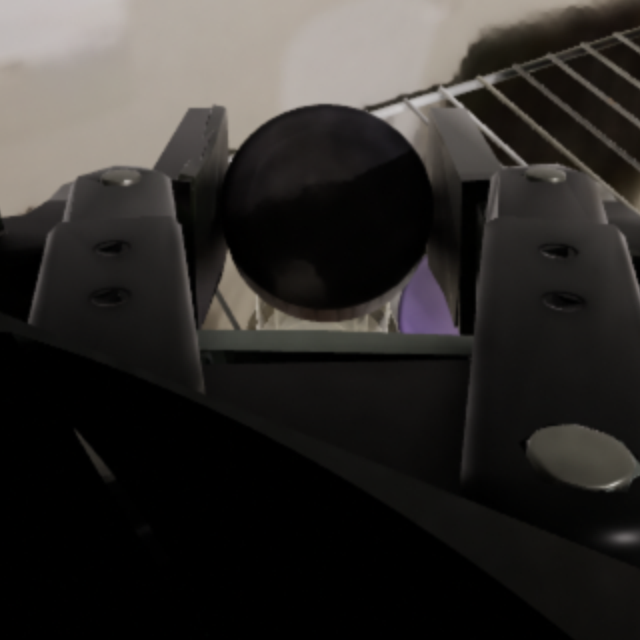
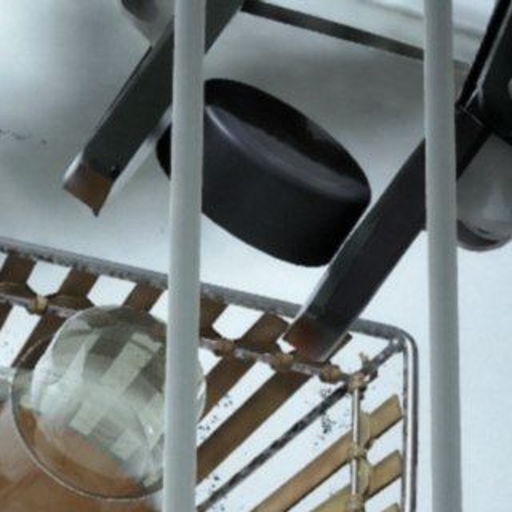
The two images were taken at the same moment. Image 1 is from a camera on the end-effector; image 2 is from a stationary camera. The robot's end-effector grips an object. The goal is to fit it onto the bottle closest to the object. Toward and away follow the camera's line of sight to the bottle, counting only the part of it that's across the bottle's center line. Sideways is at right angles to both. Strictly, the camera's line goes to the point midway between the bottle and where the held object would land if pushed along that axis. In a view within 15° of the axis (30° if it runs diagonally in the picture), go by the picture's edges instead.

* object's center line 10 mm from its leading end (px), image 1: (325, 203)

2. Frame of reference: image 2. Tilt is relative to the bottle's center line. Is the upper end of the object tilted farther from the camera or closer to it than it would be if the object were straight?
farther
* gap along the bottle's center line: 30.8 mm
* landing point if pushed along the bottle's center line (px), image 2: (171, 313)
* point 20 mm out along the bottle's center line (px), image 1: (324, 212)
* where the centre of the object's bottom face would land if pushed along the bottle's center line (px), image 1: (322, 350)
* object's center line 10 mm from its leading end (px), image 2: (281, 147)
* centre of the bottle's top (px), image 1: (323, 292)
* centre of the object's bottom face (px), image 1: (325, 221)

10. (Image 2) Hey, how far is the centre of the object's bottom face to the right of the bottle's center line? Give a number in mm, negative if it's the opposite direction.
0.5
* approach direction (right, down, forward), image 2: [-0.29, 0.49, 0.82]
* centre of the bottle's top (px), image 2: (130, 371)

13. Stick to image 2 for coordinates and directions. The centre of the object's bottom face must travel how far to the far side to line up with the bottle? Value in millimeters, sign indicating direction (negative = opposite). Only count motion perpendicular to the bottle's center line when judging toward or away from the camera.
-13.3
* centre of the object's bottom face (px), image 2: (243, 202)
